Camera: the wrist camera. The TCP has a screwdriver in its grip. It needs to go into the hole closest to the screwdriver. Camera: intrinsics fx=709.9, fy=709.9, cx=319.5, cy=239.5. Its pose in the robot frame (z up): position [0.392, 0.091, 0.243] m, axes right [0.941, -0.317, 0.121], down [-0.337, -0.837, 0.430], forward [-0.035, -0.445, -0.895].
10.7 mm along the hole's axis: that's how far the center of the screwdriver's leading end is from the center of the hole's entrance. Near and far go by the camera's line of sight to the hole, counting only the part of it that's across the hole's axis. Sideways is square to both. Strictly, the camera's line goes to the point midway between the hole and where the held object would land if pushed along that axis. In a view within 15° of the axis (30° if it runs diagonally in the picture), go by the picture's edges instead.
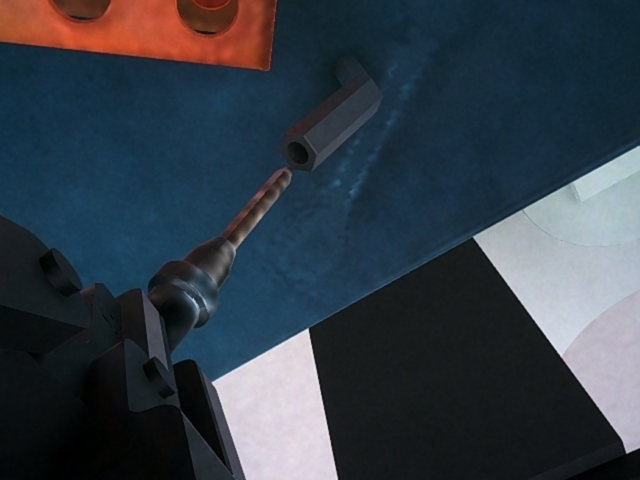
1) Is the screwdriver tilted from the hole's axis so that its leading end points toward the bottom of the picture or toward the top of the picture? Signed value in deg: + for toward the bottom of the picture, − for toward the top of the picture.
-5

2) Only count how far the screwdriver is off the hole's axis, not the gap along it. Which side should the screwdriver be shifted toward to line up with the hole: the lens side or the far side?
the far side

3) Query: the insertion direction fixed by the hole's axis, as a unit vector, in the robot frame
[0.65, 0.00, -0.76]

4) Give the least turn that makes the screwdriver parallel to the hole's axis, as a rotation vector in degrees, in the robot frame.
[-1, -8, -1]

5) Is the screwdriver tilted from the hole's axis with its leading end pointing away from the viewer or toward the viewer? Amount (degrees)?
7 deg away

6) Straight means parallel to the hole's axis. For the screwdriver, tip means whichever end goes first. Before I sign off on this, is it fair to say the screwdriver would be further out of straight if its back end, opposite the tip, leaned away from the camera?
No

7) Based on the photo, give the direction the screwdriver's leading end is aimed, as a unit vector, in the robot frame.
[0.53, 0.03, -0.85]

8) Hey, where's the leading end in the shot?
[288, 170]

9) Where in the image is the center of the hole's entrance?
[297, 153]

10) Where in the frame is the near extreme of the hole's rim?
[304, 147]

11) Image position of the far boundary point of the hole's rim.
[291, 158]

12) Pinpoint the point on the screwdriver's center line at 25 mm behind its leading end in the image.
[242, 224]

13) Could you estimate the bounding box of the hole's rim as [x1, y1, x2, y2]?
[287, 141, 308, 164]

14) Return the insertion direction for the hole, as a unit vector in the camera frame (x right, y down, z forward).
[0.52, -0.55, 0.66]

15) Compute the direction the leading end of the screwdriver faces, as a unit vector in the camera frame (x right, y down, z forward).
[0.39, -0.57, 0.73]

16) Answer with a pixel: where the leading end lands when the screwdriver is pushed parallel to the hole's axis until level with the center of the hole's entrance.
[310, 150]
